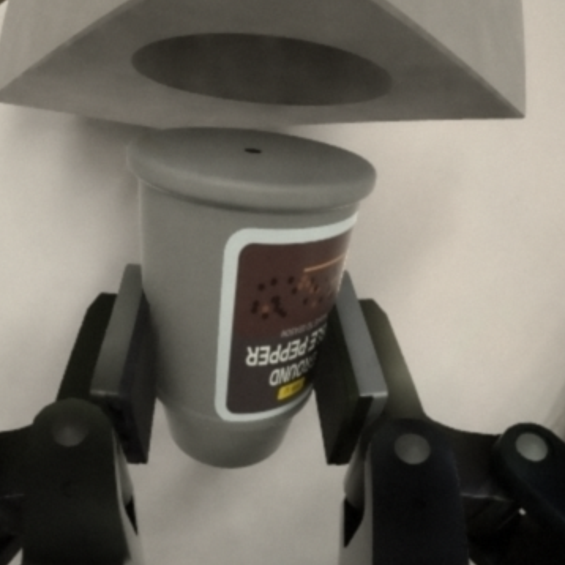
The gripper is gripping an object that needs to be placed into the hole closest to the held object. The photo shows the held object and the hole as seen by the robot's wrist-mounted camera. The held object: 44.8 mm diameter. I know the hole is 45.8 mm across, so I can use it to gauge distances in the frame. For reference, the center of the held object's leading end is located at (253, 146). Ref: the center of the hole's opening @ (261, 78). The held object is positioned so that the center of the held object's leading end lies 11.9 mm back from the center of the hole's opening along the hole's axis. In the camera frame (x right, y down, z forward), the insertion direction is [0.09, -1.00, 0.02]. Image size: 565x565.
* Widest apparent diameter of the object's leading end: 252 px
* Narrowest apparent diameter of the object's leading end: 56 px
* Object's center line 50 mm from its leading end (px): (229, 367)
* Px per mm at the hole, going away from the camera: 1.4
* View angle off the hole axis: 76°
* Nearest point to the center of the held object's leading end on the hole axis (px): (255, 145)
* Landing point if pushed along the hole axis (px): (259, 82)
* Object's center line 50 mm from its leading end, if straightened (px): (232, 407)
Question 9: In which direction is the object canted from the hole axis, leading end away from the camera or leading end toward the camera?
Toward
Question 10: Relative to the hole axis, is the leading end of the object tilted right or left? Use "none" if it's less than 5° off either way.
none
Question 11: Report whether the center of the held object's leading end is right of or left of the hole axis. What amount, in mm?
Left, 0.3 mm
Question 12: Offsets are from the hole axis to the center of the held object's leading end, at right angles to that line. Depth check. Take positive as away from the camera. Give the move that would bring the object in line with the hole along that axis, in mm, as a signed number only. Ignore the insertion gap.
-3.0
